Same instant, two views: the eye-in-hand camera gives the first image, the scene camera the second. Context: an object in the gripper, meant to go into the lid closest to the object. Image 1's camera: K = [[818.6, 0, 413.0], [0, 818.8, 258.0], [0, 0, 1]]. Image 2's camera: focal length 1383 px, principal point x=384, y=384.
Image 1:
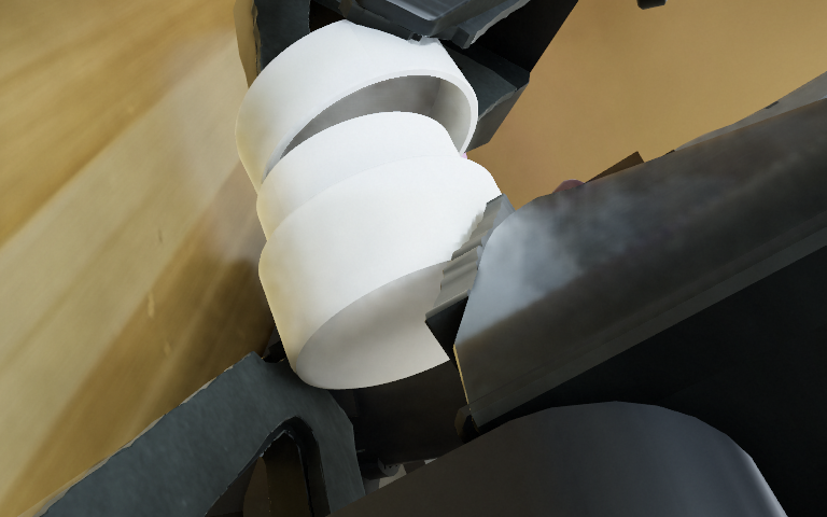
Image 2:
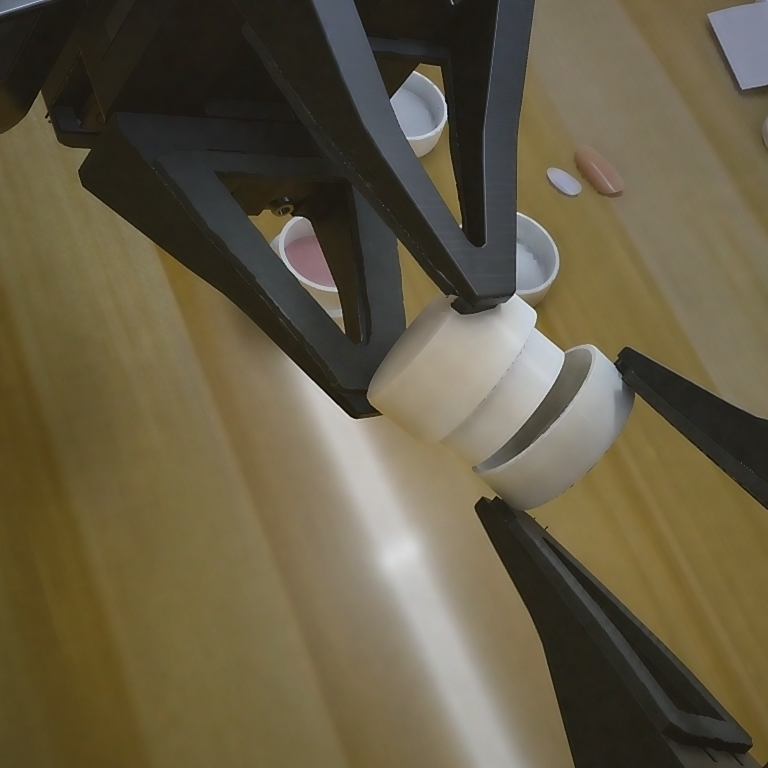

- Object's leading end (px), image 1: x=357, y=182
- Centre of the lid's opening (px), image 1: x=374, y=159
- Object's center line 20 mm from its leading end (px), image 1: x=409, y=303
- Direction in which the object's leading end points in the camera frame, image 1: [-0.37, -0.82, 0.43]
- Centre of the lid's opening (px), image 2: x=532, y=408
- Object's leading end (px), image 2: x=514, y=408
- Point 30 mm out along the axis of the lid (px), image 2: x=420, y=303
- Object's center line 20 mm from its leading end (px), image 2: x=435, y=343
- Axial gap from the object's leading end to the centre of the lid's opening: 1.8 mm
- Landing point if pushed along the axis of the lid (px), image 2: x=520, y=414
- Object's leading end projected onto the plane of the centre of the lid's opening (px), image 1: x=351, y=173
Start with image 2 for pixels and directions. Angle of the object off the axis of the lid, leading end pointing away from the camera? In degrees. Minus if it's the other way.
-4
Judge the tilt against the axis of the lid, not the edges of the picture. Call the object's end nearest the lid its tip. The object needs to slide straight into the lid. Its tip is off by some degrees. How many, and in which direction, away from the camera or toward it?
4 degrees, toward the camera.
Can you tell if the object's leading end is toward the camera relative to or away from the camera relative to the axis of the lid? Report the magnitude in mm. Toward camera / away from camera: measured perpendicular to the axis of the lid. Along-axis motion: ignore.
Away, 2.9 mm
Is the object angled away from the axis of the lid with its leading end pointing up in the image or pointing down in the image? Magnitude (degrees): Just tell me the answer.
Up, 3 degrees
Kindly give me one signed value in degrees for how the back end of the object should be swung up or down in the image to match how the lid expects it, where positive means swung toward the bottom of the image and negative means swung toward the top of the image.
-3°
